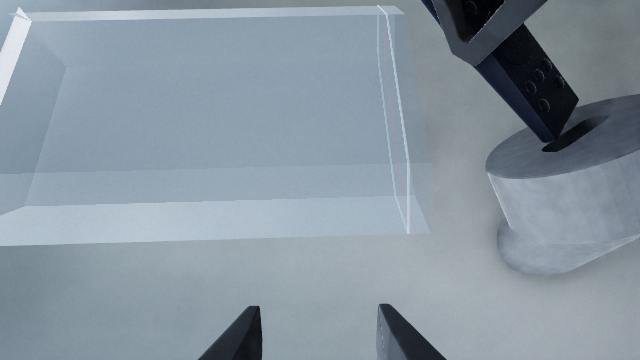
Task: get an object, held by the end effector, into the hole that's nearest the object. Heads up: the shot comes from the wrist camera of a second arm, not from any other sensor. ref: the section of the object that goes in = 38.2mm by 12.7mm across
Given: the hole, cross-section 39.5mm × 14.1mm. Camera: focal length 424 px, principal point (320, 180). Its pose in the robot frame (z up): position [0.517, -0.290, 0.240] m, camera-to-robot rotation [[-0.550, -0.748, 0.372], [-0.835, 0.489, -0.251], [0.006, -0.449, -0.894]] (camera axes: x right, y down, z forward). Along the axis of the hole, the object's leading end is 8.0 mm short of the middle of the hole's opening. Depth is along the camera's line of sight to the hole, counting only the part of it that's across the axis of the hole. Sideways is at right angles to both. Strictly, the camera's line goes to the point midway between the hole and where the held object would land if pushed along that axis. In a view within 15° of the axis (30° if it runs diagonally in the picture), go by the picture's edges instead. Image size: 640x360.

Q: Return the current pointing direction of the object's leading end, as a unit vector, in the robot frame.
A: [-0.88, -0.21, -0.43]
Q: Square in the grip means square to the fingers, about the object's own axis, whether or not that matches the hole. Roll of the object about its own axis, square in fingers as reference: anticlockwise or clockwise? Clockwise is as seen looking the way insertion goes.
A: anticlockwise
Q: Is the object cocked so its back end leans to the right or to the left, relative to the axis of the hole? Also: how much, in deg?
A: 14 degrees left
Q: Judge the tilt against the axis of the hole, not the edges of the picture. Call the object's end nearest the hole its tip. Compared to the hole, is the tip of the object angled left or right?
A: Right.
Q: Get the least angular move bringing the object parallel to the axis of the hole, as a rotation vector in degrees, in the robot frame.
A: [7, -8, -10]
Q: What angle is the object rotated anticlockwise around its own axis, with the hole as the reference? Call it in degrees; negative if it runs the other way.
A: 18
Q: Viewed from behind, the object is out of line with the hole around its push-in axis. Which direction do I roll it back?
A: Clockwise
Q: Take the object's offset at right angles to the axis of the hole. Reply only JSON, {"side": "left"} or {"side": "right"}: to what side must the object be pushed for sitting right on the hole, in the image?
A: {"side": "right"}
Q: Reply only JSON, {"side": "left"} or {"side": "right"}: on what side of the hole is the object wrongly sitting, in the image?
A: {"side": "left"}
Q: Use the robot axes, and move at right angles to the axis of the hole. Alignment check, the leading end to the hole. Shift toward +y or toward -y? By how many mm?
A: 3.3 mm -y
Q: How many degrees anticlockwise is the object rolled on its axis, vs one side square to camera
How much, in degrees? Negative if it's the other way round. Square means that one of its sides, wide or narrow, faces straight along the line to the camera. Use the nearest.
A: -30
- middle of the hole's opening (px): (574, 133)
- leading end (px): (561, 122)
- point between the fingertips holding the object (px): (490, 34)
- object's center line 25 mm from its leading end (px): (531, 84)
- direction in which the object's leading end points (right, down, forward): [0.65, 0.75, 0.11]
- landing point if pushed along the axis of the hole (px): (566, 136)
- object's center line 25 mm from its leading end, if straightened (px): (544, 77)
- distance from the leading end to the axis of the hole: 4.0 mm
